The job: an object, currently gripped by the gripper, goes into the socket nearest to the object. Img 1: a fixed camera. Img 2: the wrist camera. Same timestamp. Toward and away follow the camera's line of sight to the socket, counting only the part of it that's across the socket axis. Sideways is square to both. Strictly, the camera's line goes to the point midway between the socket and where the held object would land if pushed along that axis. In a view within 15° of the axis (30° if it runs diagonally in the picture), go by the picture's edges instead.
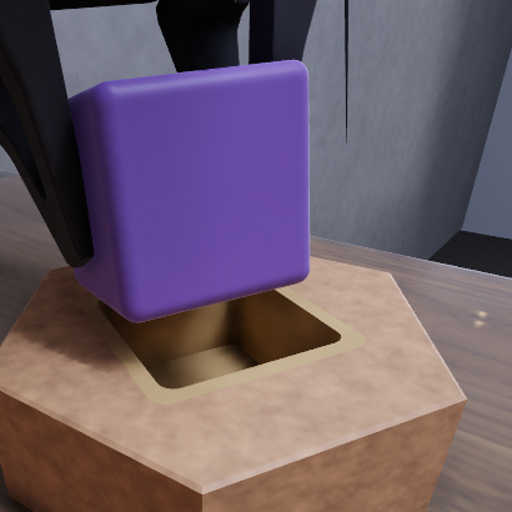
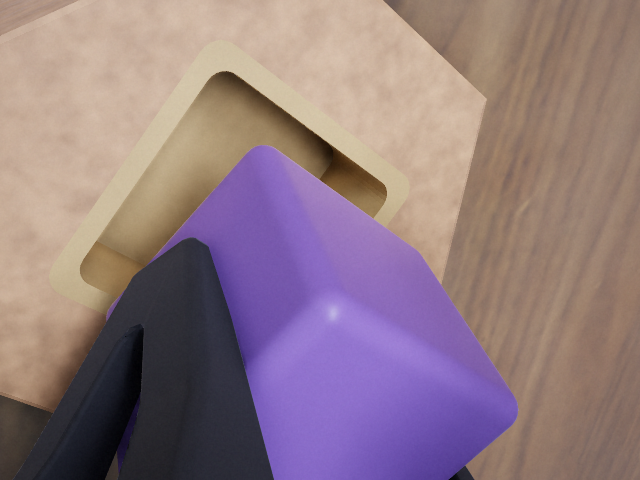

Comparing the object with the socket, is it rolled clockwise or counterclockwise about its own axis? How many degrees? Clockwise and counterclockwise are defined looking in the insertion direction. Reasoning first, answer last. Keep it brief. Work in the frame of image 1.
Across its leading end, its midline runs from (99,304) to (259,267)
Matched to the socket, that would run from (99,304) to (258,267)
So it's rolled about 1° clockwise
Answer: 1° clockwise

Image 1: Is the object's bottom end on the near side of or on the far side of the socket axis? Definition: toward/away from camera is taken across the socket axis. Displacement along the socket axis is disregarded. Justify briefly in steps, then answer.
Image 1: leading end at (182,285), socket at (209,318)
Image 2: leading end at (267,278), socket at (244,230)
Let g be the gap along the axis, d the offset away from image 1's camera, and s the offset to the right in image 1
s ≈ -6.3 mm
In image 1 it looks 7.5 mm out along the axis: 0.87 g + 0.49 d + 0.01 s = 7.5
In image 2 it looks -2.2 mm across the axis (right is positive): -0.98 d + 0.18 s = -2.2
Solving: g = 8.1 mm, d = 1.1 mm
Answer: Far side

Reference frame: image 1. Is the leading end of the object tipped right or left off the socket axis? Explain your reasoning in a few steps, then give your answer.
Leading end at (182,285)
30 mm back along its center line: (168,146)
If it were straight, that would be at (182,148)
The difference has a component of 14.8 px left
At about 4.9 px/mm, that's 14.8 / 4.9 = 3.0 mm
Its tail end leans asin(3.0 / 30) = 6° that way, so its leading end points right
Answer: Right

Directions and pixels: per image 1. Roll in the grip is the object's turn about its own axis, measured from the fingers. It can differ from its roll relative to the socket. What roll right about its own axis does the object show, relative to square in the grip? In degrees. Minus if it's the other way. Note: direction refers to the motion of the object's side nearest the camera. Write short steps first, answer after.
Across its leading end, its midline runs from (99,304) to (259,267)
Square in the fingers, that would run from (98,304) to (260,267)
So it's rolled about 1° right
Answer: 1

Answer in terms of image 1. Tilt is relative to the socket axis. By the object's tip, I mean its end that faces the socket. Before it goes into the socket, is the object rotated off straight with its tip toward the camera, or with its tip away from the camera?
It's rotated with its tip toward the camera.

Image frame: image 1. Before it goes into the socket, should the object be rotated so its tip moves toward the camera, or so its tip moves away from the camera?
It should be rotated so its tip moves away from the camera.
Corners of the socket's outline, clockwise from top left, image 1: (92,300), (240,266), (348,339), (164,392)
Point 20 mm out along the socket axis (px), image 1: (212,236)
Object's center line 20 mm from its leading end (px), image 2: (296,356)
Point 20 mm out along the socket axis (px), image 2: (284,279)
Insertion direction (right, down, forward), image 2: [-0.40, -0.40, 0.82]
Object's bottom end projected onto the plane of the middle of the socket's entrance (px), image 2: (252,259)
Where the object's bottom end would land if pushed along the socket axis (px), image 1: (182,315)

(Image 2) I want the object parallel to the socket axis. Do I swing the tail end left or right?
Right
